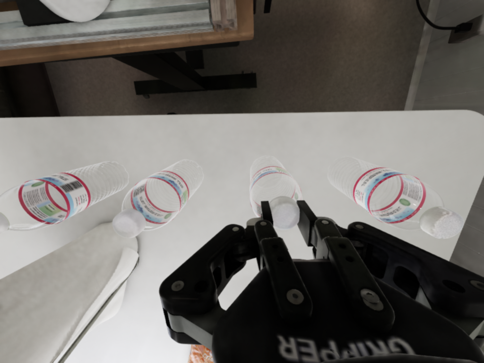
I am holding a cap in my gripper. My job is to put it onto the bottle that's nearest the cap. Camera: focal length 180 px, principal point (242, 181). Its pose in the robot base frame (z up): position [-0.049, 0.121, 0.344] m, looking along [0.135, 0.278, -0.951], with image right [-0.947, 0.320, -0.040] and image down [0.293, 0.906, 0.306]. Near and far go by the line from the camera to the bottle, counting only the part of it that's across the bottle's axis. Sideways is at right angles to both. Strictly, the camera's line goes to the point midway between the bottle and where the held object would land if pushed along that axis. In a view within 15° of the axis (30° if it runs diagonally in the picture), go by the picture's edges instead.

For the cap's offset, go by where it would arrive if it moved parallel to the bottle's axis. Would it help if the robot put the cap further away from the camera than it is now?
Yes

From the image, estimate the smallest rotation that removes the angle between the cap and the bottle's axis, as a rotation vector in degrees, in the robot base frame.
[-2, 0, 0]

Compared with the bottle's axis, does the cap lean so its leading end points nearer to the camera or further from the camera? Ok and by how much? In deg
2 deg further

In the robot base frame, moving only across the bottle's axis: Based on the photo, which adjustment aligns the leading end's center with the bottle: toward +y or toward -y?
+y

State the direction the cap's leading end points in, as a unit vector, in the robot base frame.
[-0.01, 0.03, -1.00]

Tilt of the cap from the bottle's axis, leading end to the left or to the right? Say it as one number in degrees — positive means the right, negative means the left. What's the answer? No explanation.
0
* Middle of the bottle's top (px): (283, 221)
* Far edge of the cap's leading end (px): (287, 223)
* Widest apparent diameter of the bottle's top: 24 px
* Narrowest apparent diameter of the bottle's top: 21 px
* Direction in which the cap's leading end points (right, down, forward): [0.06, -0.28, 0.96]
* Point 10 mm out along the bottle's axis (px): (285, 227)
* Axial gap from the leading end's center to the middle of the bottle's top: 0.002 m
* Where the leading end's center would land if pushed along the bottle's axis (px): (282, 209)
